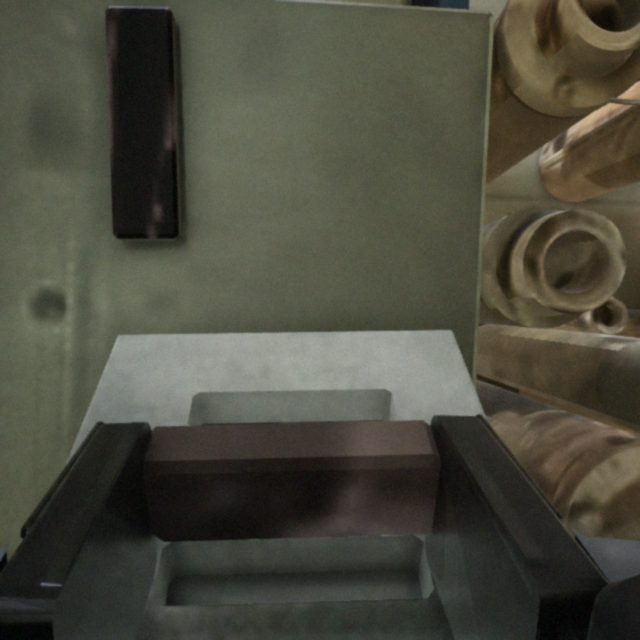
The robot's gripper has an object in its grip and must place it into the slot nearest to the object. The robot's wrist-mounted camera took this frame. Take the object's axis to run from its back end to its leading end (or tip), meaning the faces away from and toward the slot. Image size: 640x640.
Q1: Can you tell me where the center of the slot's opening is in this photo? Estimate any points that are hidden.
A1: (294, 568)
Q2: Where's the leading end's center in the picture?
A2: (296, 518)
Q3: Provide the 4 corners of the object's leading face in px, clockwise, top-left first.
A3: (164, 498), (425, 491), (437, 539), (152, 548)
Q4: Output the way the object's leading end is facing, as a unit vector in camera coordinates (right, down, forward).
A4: [0.00, 0.87, 0.50]
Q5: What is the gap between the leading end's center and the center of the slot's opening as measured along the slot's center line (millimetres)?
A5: 11 mm
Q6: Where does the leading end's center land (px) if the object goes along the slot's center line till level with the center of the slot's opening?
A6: (296, 566)
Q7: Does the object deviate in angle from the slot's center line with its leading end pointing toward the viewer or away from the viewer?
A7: Toward
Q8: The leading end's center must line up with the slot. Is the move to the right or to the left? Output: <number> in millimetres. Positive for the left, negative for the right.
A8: 0
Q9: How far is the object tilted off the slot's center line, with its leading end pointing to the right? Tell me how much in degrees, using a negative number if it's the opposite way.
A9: 0
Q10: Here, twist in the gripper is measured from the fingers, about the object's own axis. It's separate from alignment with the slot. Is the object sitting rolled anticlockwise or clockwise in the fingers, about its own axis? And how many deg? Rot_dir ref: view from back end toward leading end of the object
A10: 0°
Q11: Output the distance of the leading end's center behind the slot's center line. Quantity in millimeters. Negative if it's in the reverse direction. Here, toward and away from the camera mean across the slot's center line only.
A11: 0
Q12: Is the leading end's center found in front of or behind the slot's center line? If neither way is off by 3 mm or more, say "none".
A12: none
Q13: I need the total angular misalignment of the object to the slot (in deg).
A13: 3°
